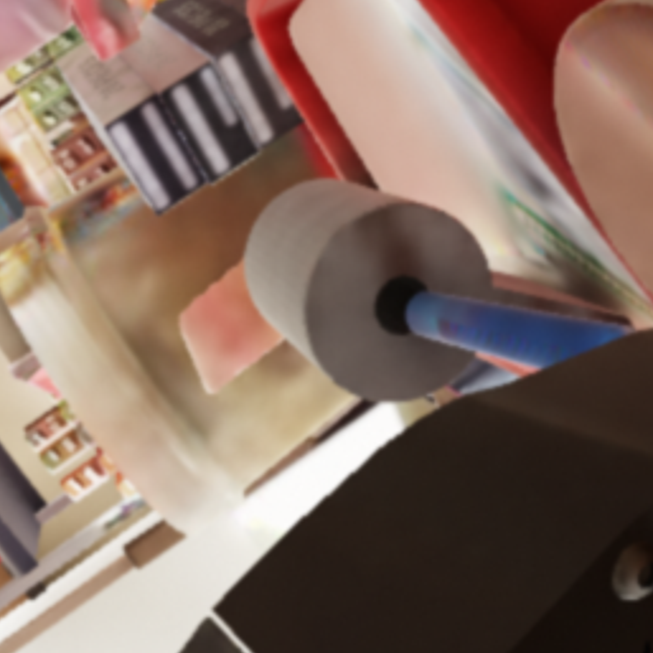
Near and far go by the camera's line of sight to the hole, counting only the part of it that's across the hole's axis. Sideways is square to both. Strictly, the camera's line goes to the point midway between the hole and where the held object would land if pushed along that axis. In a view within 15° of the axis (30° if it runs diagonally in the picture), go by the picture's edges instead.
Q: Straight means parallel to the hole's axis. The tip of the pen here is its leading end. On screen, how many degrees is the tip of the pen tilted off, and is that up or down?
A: 8.1°, down

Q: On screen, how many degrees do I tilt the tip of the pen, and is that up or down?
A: 8.1°, up

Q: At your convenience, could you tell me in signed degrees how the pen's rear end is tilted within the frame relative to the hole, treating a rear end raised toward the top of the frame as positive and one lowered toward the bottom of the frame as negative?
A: +8.1°

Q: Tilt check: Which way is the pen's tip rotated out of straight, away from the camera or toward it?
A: The tip is rotated 3.9° toward the camera.

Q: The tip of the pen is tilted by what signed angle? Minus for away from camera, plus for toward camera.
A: +3.9°

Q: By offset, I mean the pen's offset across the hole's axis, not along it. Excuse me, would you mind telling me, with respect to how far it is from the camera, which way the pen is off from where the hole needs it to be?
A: Too far from the camera

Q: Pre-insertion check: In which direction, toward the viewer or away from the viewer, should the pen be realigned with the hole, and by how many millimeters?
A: Toward the viewer, 3 mm
